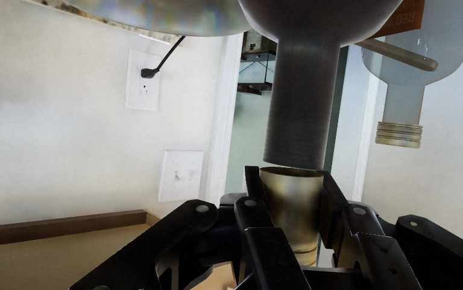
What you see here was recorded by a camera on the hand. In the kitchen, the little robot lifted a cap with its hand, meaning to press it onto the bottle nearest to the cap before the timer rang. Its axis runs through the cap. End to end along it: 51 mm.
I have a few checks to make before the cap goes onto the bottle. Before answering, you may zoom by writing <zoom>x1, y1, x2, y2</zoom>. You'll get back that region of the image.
<zoom>220, 140, 330, 250</zoom>
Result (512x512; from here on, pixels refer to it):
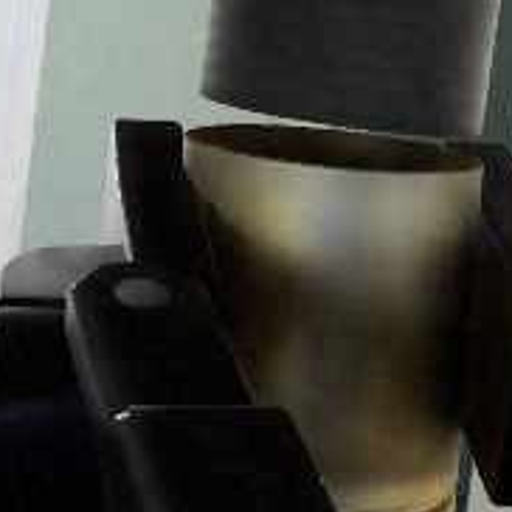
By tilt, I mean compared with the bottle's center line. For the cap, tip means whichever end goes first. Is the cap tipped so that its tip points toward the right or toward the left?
Its tip points toward the left.
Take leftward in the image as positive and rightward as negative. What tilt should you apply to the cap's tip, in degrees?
-2°
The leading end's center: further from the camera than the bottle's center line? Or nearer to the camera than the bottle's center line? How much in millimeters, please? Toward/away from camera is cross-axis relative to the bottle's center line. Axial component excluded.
Can't tell exactly from this view: probably between 7 mm nearer and 6 mm further. I'd look again from closer, or from another side.
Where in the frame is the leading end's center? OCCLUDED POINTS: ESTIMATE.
[331, 145]
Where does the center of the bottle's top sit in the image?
[338, 111]
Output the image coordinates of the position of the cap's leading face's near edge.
[328, 165]
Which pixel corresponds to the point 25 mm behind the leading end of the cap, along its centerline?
[309, 385]
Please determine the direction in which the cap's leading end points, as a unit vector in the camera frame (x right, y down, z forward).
[0.08, -0.99, -0.06]
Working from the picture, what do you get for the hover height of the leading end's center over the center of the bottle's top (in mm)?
3 mm
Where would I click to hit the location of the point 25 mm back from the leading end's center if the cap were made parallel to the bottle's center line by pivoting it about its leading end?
[299, 384]
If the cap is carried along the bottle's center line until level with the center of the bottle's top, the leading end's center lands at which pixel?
[336, 113]
